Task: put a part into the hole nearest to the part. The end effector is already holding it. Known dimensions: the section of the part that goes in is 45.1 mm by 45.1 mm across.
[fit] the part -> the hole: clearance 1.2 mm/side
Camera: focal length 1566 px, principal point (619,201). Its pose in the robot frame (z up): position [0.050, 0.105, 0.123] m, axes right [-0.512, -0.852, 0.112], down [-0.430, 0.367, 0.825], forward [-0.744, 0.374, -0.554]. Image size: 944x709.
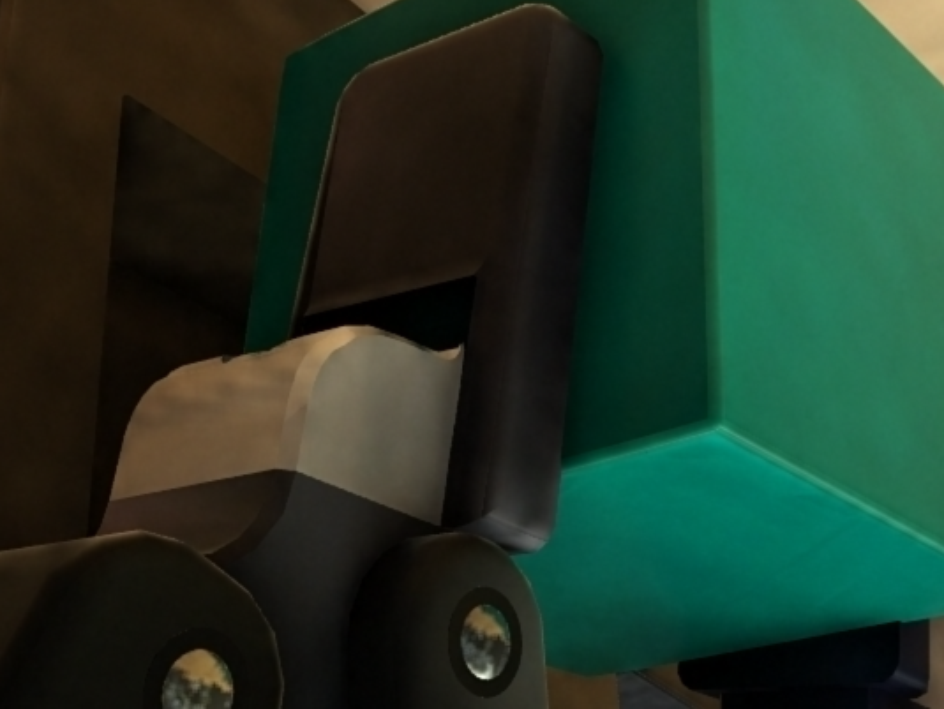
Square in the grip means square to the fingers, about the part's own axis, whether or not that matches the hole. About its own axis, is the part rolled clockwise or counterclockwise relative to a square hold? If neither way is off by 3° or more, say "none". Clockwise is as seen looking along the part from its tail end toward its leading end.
none
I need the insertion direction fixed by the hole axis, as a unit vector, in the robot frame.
[0.00, 1.00, 0.00]
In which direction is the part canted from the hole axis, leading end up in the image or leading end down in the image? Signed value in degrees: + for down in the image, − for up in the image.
-3
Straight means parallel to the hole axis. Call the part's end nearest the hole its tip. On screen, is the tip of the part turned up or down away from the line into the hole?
up
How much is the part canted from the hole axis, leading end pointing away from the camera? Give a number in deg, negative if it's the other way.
+9
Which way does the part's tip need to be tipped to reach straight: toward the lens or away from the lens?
Toward the lens, by 9°.
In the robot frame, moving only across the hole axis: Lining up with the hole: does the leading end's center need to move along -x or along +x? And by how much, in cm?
0.26 cm +x
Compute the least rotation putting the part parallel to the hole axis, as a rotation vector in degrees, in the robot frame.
[8, 0, -6]
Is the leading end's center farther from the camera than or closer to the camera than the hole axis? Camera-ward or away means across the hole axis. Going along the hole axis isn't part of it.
Farther
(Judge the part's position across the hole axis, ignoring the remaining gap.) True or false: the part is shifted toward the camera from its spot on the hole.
False
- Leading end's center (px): (441,377)
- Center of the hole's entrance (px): (301,421)
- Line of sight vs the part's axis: 50°
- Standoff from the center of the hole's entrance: 1.39 cm
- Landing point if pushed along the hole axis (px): (319,426)
